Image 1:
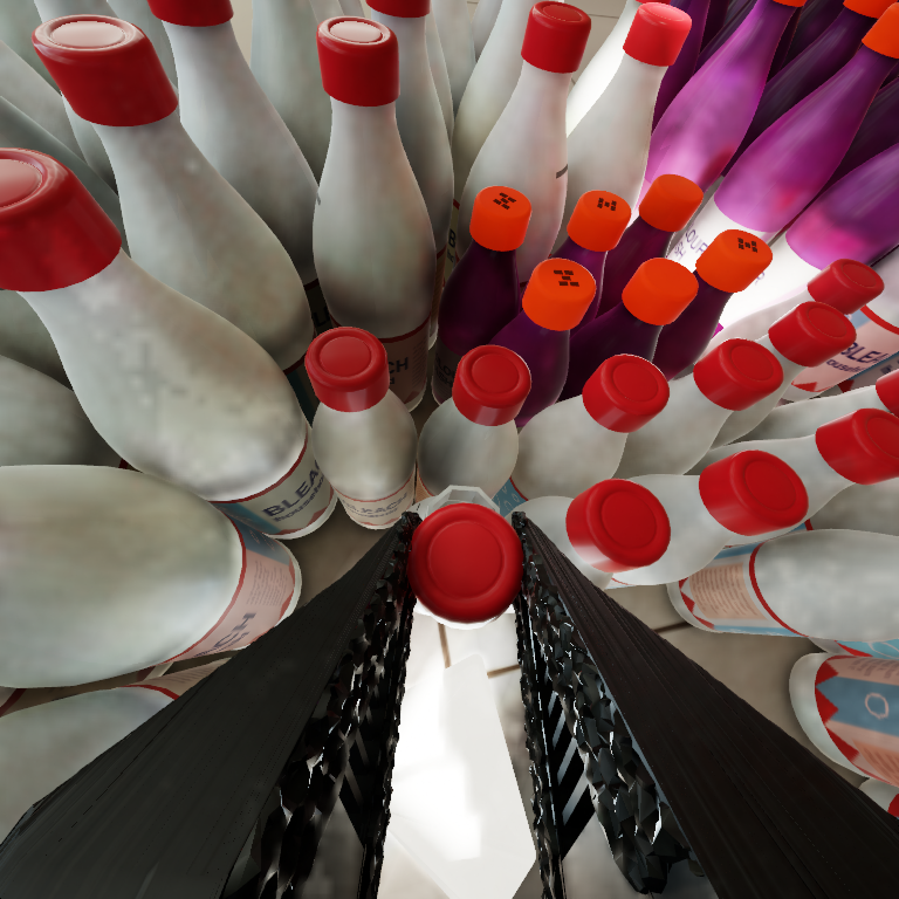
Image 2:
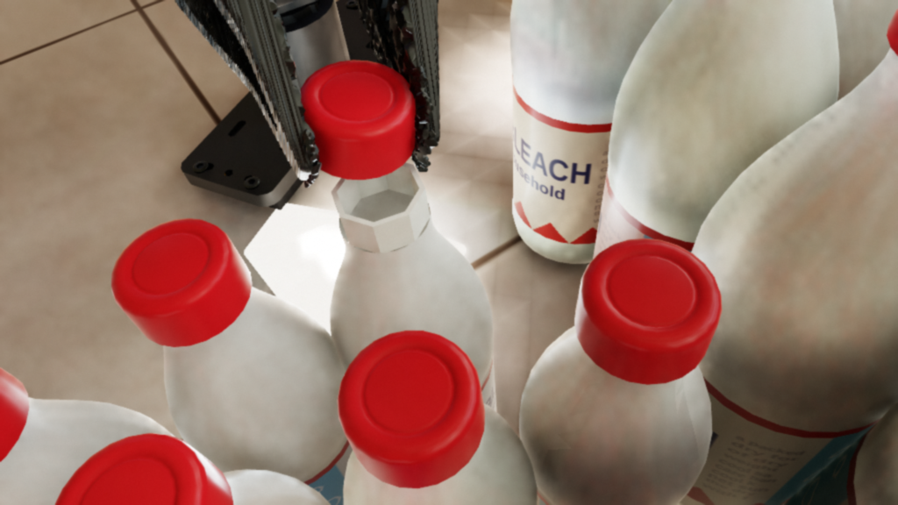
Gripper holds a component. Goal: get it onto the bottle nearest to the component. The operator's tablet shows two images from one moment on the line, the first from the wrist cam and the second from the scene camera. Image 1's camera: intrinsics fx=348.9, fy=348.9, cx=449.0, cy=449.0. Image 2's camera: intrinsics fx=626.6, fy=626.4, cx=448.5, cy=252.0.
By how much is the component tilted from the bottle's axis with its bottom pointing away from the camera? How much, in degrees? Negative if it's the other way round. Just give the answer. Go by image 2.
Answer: 4
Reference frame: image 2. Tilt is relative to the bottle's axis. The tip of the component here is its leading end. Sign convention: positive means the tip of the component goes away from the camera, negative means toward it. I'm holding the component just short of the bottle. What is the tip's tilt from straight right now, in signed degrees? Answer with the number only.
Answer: 4
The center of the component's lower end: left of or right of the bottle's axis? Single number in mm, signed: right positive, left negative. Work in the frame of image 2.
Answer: -1.3
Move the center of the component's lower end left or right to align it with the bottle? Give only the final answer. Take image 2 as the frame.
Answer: Right
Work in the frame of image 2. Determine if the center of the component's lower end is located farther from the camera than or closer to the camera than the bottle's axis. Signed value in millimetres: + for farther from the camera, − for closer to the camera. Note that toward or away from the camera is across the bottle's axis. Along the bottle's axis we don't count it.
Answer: 14.5
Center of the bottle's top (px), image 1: (464, 521)
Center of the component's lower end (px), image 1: (464, 569)
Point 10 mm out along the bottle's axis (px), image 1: (469, 512)
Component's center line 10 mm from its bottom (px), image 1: (465, 560)
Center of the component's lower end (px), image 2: (359, 138)
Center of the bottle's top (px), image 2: (377, 190)
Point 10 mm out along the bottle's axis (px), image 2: (370, 161)
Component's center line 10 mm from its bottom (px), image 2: (357, 108)
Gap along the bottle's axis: 5.5 mm
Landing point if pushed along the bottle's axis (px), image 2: (363, 153)
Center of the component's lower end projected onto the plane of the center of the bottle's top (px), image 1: (462, 571)
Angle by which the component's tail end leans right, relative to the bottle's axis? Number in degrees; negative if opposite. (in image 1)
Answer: -8
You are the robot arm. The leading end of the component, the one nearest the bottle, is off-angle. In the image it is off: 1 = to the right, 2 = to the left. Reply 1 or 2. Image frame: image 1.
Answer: 1
